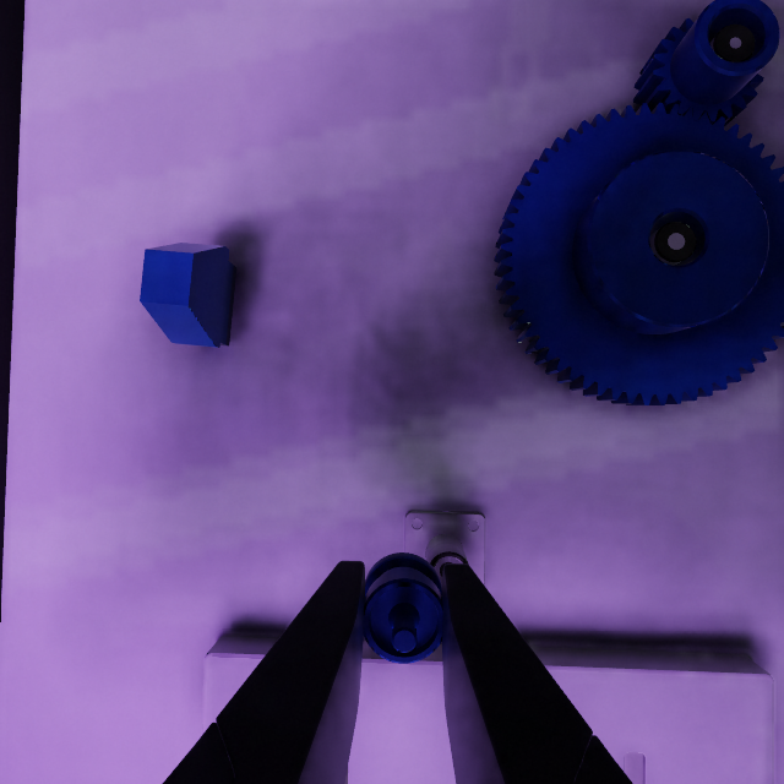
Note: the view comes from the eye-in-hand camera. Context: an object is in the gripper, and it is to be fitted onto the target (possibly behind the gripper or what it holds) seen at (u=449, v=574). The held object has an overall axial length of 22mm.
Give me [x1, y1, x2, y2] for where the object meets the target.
[280, 450, 530, 700]
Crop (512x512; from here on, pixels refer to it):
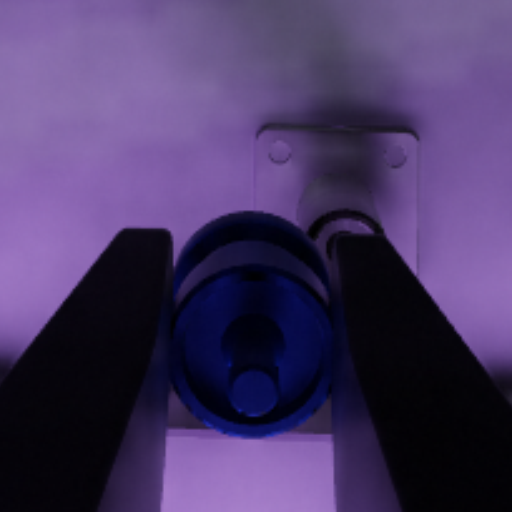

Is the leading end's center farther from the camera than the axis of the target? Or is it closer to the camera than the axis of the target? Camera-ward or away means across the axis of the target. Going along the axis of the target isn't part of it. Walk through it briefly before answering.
Leading end at (250, 288), target at (345, 256)
Gap along the axis ≈ 2.8 mm
Pushed straight on, it lands at (251, 278)
Its miss has a component of 16.0 px farther from the camera
Scale that way ≈ 10.78 px/mm
Offset = 16.0 / 10.78 = 1.5 mm
=> farther

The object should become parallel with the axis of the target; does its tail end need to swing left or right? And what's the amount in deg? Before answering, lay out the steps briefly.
Leading end at (250, 288)
20 mm back along its center line: (254, 379)
If it were straight, that would be at (245, 380)
The difference has a component of 8.7 px right
At about 13.62 px/mm, that's 8.7 / 13.62 = 0.6 mm
Its tail end leans asin(0.6 / 20) = 2° that way, so its leading end points left
=> 2° left
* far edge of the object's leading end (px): (256, 369)
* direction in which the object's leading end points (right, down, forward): [0.01, 0.03, 1.00]
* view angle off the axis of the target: 17°
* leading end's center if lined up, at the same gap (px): (348, 265)
